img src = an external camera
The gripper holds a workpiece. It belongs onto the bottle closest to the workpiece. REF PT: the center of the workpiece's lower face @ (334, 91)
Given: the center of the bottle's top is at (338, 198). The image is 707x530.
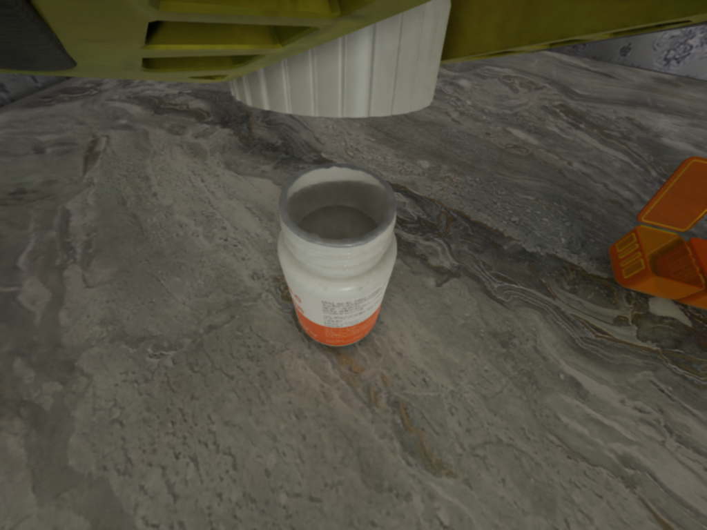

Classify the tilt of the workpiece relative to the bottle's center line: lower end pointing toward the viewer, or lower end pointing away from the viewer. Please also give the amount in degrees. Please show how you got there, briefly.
If it were straight, the workpiece would be seen about 66° from end-on
It's seen about 80° from end-on
Its upper end leans 80 - 66 = 14° away from the viewer, so its lower end points toward the viewer
Answer: toward, 14°

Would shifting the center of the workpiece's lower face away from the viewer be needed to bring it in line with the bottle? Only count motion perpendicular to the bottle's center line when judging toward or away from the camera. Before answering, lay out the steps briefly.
Lower end at (334, 91), bottle at (338, 198)
Gap along the axis ≈ 28.7 mm
Pushed straight on, it lands at (335, 194)
Its miss has a component of 3.9 px away from the viewer
Scale that way ≈ 2.29 px/mm
Offset = 3.9 / 2.29 = 1.7 mm
Answer: no
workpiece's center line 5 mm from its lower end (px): (334, 62)
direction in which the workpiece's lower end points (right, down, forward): [-0.04, 0.74, 0.67]
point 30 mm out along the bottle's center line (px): (338, 89)
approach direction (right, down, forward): [-0.05, 0.55, 0.83]
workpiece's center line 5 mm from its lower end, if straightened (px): (334, 64)
